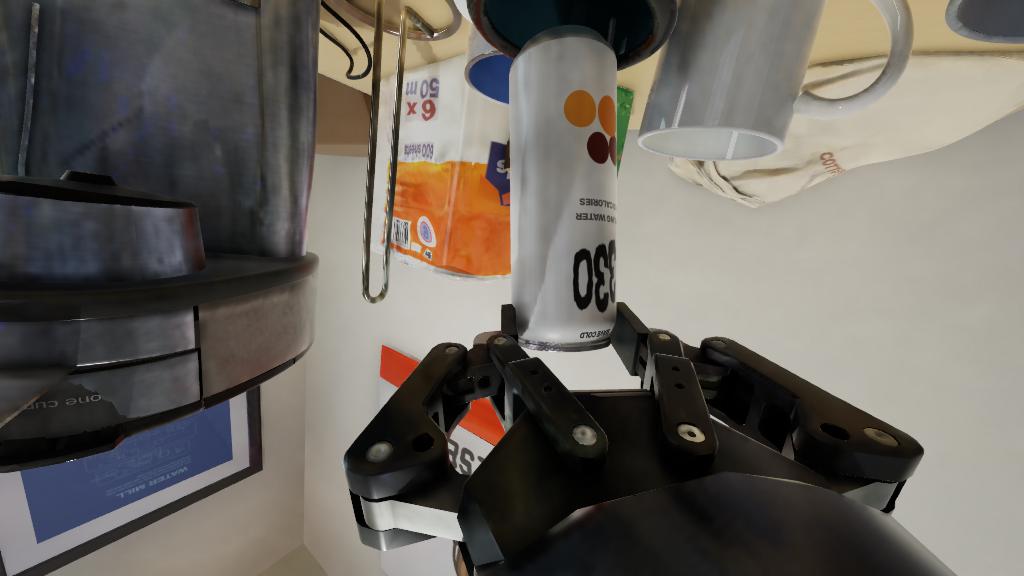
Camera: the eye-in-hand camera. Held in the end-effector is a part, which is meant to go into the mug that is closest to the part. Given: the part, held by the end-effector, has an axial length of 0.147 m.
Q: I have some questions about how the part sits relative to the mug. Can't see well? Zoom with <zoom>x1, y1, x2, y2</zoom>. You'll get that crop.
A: <zoom>300, 0, 820, 520</zoom>
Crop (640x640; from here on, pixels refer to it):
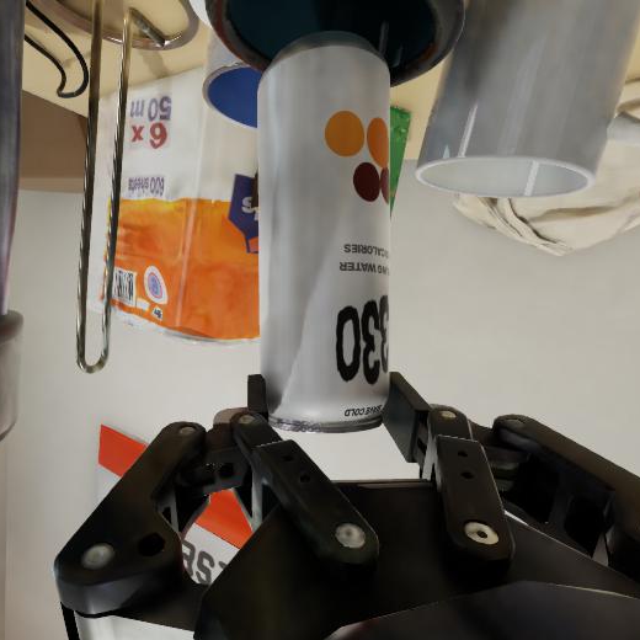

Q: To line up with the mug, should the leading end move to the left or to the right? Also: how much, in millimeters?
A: 0.6 mm left

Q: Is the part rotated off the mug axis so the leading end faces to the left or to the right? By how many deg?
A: 10.6° left

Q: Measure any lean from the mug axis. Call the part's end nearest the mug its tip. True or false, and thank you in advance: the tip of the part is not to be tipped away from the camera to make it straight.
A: True

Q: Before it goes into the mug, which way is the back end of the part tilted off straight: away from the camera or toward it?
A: The back end is tilted 11.1° toward the camera.

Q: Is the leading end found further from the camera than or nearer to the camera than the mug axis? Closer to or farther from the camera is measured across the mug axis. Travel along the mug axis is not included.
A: nearer

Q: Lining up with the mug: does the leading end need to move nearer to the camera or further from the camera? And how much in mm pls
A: 3.8 mm further
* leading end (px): (321, 72)
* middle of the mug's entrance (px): (326, 37)
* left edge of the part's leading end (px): (266, 75)
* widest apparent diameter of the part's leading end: 114 px
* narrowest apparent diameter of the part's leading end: 74 px
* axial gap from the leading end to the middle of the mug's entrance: 14.7 mm
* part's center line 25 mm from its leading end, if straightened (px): (311, 136)
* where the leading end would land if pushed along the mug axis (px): (328, 32)
